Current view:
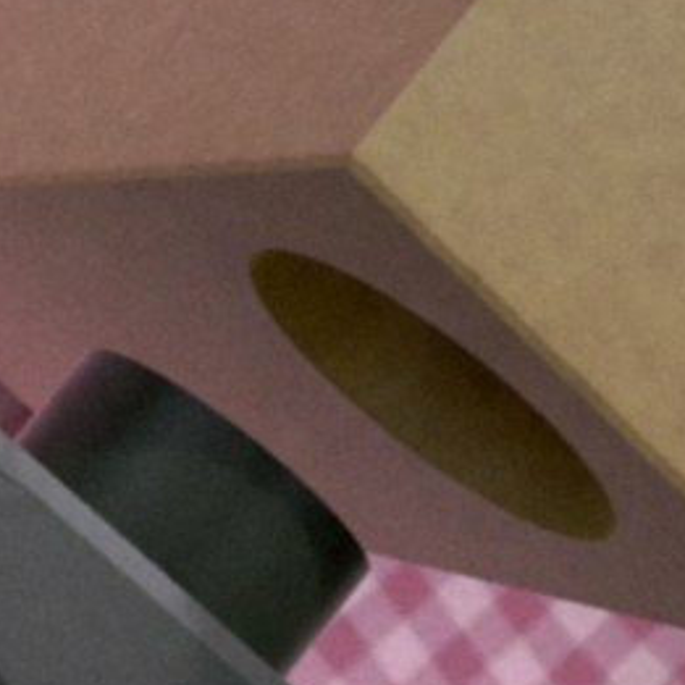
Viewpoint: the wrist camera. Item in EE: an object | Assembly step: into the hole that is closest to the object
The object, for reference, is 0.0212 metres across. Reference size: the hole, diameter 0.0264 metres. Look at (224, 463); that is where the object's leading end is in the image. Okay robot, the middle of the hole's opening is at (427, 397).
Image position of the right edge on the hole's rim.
(608, 538)

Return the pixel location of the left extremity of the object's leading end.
(84, 353)

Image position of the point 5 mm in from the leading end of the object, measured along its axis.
(172, 528)

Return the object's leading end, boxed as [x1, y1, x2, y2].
[84, 348, 369, 576]

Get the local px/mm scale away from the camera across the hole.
4.3

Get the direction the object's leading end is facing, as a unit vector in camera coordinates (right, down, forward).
[0.63, -0.77, 0.09]

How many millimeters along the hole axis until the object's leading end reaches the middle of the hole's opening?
10.2 mm

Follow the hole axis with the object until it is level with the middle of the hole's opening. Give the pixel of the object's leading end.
(331, 332)

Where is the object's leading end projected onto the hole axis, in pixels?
(320, 531)

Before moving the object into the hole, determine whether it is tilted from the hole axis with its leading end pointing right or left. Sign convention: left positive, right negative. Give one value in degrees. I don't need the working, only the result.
0

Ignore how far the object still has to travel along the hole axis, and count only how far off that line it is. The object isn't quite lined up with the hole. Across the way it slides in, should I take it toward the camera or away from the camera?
toward

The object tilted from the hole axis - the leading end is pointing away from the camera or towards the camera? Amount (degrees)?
0 degrees

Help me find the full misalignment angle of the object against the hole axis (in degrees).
1
